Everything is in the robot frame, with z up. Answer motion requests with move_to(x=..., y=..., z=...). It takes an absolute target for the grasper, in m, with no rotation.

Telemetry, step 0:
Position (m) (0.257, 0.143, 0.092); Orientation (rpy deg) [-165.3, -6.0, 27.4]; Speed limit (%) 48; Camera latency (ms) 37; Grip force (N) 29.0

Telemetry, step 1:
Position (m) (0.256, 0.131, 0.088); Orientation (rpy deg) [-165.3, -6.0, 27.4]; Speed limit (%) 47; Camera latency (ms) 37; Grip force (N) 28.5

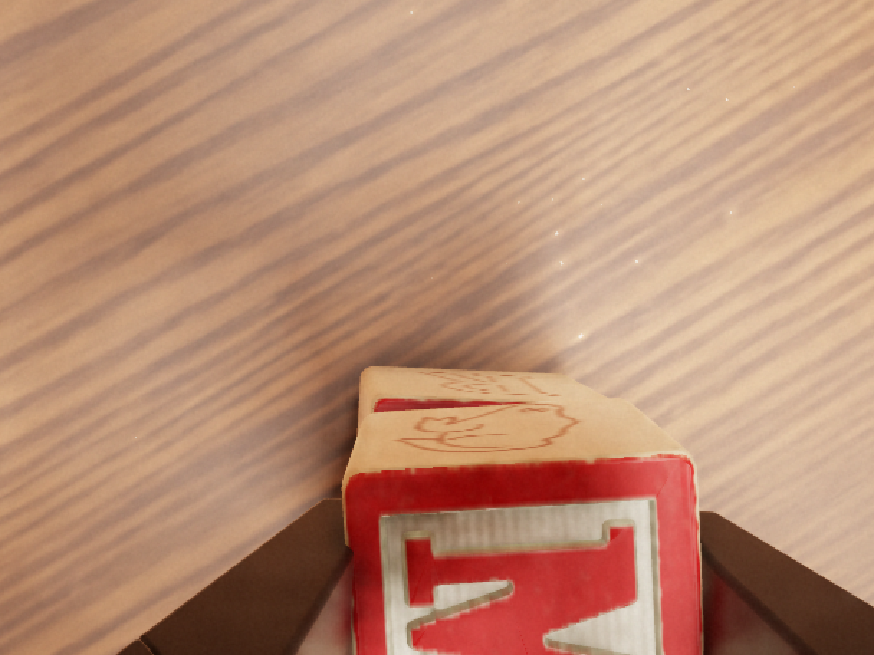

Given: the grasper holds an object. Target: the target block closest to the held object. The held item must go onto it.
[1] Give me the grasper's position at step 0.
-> (0.257, 0.143, 0.092)

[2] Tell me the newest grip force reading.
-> 28.5 N

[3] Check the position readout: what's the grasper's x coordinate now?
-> 0.256 m
